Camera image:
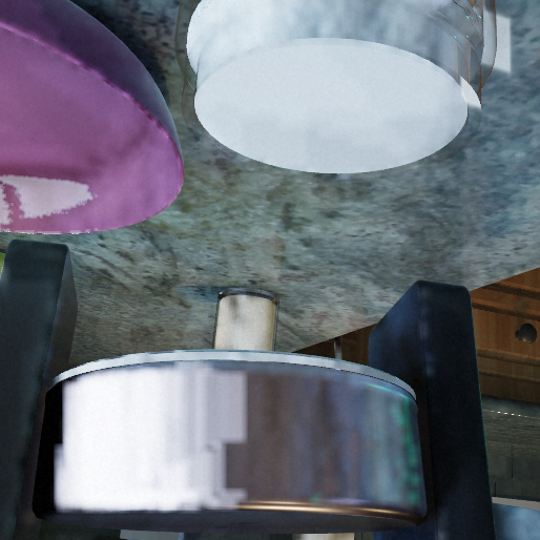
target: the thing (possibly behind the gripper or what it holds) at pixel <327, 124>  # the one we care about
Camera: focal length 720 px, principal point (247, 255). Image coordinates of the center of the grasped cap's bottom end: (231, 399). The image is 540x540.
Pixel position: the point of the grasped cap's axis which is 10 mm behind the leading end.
(229, 483)
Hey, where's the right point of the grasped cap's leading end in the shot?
(414, 401)
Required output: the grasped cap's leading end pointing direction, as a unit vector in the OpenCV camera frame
[0.01, -0.92, 0.40]
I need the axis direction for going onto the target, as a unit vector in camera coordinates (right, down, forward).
[0.10, -0.95, 0.30]
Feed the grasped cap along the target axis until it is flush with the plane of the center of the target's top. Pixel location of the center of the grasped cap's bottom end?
(259, 126)
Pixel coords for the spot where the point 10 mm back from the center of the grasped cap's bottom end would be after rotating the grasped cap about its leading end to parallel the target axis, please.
(222, 483)
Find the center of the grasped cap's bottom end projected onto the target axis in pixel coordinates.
(307, 404)
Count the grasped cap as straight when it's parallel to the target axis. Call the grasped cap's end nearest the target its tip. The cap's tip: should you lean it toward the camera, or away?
toward
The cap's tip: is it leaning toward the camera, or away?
away
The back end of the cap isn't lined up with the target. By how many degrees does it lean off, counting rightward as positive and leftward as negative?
+5°
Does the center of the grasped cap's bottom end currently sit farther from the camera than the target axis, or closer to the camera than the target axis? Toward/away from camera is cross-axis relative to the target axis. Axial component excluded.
farther
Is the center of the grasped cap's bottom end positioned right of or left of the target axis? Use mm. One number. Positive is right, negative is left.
-9
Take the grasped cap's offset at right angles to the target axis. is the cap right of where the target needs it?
no
